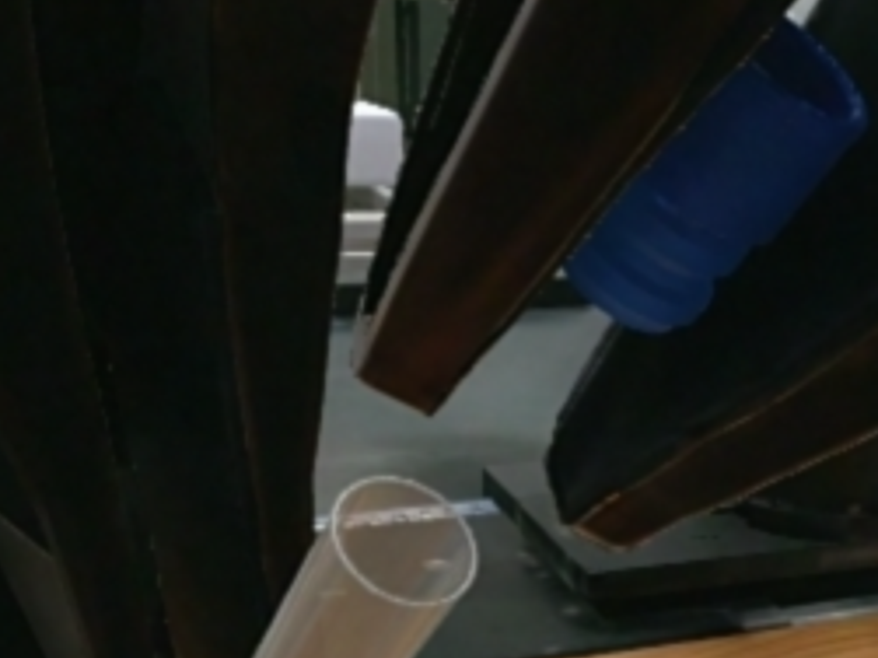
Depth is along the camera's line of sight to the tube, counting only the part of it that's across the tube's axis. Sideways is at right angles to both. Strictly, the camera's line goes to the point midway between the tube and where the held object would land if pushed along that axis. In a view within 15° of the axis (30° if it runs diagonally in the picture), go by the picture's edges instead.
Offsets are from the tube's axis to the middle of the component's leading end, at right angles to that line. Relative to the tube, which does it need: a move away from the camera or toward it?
toward

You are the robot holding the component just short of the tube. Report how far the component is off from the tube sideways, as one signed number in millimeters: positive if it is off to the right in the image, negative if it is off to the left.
+2.1 mm

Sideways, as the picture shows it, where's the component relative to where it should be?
Too far right

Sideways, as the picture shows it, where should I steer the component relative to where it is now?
Further left

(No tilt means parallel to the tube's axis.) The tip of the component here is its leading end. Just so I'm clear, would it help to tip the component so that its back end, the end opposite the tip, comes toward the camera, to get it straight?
Yes

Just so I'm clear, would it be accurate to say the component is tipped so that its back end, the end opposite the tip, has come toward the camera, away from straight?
No
